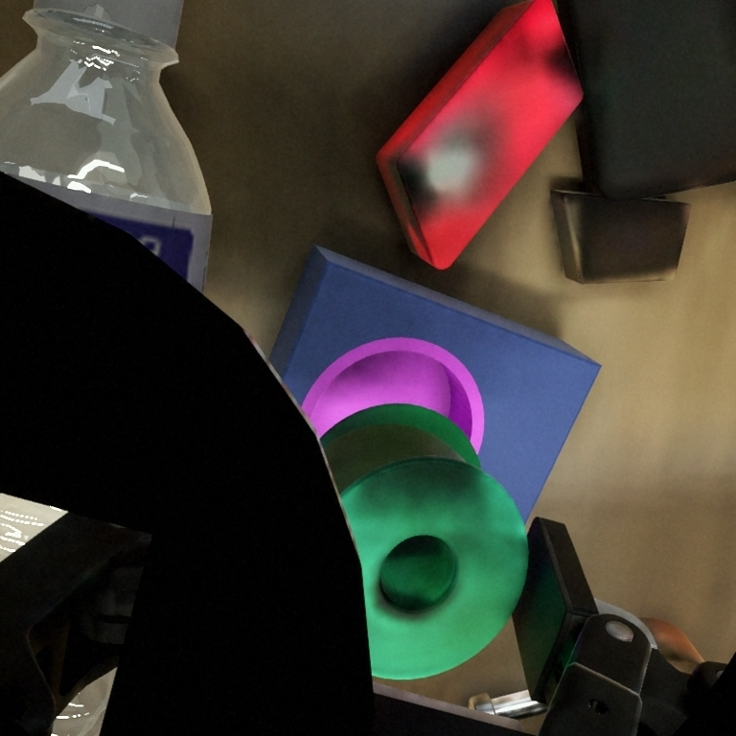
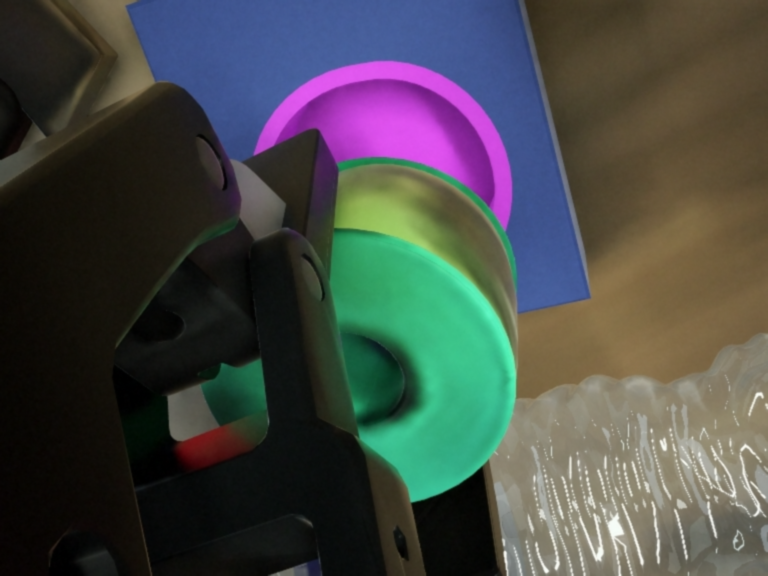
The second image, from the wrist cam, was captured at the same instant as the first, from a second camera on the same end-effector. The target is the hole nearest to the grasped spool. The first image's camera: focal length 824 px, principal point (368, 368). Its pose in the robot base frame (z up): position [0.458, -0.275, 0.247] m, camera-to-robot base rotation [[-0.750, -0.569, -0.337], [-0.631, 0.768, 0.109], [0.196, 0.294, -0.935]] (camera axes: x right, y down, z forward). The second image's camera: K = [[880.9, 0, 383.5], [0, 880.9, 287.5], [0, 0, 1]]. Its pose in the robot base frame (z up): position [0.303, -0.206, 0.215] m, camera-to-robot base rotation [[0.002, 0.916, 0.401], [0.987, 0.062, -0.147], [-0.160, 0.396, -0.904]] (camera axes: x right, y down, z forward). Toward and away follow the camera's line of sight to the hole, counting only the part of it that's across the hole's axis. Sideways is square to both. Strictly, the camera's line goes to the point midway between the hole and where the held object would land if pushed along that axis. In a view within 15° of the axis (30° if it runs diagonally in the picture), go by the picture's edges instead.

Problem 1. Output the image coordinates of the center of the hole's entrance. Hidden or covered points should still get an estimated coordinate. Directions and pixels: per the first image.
(390, 435)
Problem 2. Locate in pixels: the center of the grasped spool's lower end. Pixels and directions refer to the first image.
(388, 497)
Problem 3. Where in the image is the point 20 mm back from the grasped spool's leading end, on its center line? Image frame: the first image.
(405, 535)
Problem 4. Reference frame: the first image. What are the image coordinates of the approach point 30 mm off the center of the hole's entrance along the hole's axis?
(416, 478)
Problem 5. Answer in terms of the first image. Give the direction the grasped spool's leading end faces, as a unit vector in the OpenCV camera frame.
[-0.16, -0.27, 0.95]
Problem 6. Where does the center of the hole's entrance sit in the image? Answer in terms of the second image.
(378, 192)
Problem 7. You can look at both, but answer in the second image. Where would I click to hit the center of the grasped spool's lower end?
(382, 280)
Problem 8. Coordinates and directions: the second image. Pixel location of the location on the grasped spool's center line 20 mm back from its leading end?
(362, 331)
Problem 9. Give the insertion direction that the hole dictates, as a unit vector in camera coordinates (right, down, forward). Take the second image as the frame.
[0.16, -0.40, 0.90]
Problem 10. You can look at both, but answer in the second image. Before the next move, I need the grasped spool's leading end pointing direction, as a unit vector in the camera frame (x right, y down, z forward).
[0.16, -0.43, 0.89]
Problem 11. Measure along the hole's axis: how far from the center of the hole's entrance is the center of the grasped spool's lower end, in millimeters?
36 mm
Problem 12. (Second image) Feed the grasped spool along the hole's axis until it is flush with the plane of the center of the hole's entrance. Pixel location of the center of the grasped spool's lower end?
(408, 217)
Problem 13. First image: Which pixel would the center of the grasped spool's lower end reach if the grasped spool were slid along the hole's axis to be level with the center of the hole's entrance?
(361, 442)
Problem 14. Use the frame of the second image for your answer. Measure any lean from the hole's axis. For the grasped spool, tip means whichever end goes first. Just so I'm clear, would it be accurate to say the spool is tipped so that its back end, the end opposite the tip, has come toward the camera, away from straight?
No
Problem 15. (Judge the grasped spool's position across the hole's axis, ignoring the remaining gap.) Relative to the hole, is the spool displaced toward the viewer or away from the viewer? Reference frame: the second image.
Away from the viewer
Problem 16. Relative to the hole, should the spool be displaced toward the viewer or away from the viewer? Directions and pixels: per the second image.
Toward the viewer
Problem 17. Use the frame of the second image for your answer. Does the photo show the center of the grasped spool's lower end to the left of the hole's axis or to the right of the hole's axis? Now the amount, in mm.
Right, 9 mm
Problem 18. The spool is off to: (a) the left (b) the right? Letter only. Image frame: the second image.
b
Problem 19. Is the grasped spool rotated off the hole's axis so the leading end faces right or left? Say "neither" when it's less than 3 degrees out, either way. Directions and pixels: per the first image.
neither
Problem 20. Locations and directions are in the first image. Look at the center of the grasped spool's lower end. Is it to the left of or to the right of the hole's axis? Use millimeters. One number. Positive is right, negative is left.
-8
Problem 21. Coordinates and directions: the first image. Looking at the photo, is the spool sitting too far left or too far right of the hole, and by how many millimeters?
Too far left, 8 mm
